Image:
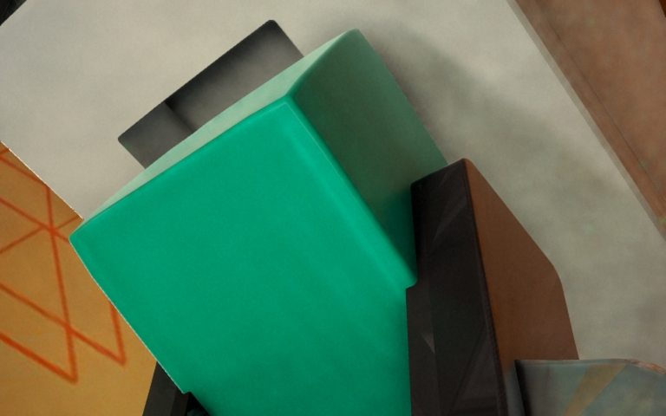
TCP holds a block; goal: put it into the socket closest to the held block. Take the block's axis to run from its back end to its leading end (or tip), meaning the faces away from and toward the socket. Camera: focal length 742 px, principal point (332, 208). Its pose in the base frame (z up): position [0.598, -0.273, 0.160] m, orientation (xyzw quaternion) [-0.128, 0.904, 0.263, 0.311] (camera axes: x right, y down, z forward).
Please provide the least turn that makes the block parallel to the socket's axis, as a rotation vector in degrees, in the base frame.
[-7, -7, -4]

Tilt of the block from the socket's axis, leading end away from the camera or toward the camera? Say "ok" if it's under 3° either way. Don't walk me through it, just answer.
Away

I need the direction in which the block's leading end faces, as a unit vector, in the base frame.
[0.41, 0.13, -0.90]

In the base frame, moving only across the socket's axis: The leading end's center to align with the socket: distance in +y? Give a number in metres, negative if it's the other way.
0.0074

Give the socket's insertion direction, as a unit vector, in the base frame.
[0.53, 0.00, -0.85]

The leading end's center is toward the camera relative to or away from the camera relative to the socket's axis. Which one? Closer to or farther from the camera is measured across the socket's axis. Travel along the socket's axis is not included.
Toward

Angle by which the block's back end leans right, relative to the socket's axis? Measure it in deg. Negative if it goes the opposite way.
-7.6

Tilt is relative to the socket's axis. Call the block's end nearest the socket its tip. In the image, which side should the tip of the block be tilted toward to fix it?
Left

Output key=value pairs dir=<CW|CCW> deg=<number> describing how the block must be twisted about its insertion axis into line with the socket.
dir=CCW deg=1.9

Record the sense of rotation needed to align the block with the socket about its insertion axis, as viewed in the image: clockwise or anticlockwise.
anticlockwise

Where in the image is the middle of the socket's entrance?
(325, 235)

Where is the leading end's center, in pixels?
(393, 275)

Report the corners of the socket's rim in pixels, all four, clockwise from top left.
(112, 139), (272, 17), (521, 323), (363, 394)

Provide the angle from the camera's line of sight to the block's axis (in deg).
31.0°

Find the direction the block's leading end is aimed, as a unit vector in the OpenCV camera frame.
[0.24, -0.41, 0.88]

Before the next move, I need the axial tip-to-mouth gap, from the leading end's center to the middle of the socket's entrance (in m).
0.0171 m

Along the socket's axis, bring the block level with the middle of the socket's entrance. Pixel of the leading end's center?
(400, 204)
